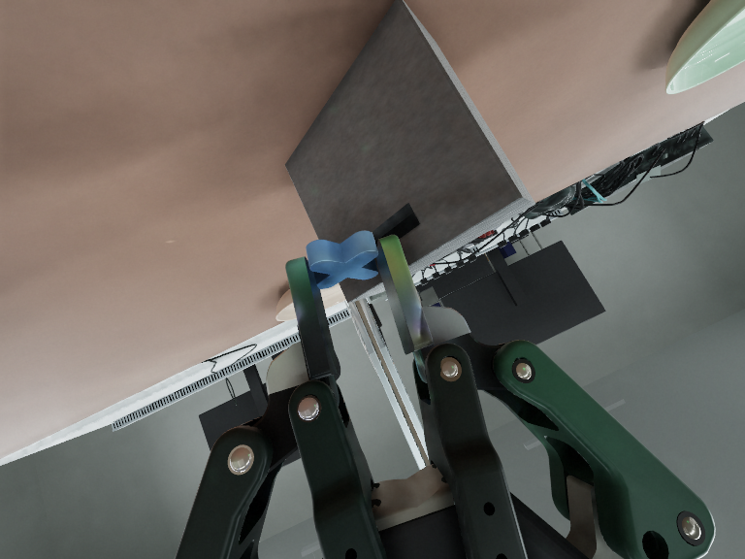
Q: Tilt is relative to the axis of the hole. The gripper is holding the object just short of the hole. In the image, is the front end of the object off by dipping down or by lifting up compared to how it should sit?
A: down

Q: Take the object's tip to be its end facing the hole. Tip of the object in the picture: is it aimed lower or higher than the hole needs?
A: lower

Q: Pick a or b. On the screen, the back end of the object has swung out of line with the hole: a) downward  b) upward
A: b

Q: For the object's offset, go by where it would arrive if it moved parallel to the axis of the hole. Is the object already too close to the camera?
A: No

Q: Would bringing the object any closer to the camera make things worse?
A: No

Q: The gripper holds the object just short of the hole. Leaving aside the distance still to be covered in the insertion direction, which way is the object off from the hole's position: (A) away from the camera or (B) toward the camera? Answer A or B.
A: A

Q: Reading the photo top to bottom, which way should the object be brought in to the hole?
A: Toward the top

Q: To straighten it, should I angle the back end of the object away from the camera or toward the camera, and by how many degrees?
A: Toward the camera, 4 degrees

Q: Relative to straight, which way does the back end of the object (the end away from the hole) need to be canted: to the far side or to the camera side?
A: Camera side

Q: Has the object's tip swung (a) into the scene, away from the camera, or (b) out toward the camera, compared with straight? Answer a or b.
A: b
